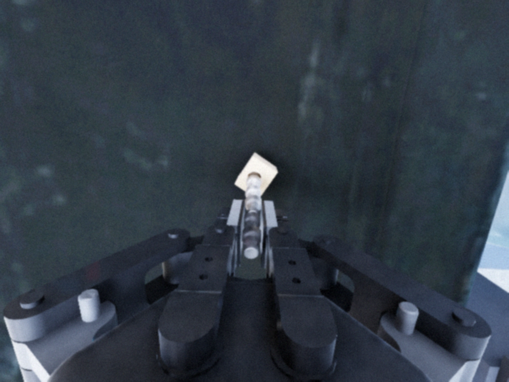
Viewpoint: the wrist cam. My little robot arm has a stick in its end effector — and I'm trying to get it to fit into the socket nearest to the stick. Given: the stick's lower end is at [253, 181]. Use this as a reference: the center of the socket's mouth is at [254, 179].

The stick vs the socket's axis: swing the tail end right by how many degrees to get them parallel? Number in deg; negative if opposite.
-0.6
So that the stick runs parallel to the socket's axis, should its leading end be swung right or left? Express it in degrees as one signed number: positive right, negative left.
0.6
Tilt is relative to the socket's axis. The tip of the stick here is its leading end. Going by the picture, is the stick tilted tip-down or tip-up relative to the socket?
tip-up
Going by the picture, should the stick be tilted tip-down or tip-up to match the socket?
tip-down
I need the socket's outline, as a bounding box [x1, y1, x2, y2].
[246, 171, 261, 187]
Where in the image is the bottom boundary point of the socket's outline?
[254, 187]
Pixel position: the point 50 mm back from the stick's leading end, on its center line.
[252, 219]
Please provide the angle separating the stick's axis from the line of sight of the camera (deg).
26.5°
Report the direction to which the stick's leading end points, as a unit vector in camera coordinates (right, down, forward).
[0.02, -0.48, 0.88]
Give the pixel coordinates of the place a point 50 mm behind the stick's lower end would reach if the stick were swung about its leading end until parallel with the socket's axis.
[251, 199]
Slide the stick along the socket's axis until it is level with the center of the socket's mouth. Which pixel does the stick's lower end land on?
[254, 180]
